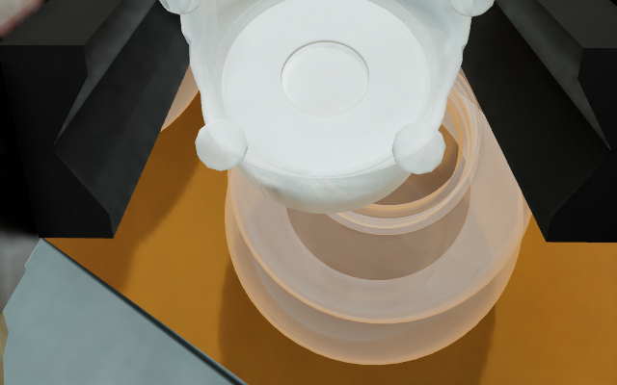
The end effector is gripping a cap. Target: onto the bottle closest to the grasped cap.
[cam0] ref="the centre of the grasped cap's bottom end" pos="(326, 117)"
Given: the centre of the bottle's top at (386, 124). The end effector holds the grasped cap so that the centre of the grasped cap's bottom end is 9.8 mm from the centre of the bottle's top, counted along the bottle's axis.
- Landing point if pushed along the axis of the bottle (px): (327, 131)
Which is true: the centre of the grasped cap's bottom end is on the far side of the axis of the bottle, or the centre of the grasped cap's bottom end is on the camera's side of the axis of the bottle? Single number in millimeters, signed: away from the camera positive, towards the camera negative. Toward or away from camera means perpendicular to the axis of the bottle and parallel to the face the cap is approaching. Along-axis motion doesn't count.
-2
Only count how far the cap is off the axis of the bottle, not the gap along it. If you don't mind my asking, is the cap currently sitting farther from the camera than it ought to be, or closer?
closer
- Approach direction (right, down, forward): [0.05, 0.20, 0.98]
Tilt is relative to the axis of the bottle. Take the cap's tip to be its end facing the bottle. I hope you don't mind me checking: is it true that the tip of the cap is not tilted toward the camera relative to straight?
No
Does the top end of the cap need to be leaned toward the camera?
Yes
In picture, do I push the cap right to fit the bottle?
Yes
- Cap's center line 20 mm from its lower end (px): (324, 60)
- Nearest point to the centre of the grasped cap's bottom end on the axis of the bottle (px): (389, 109)
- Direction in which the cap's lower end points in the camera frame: [0.04, 0.36, 0.93]
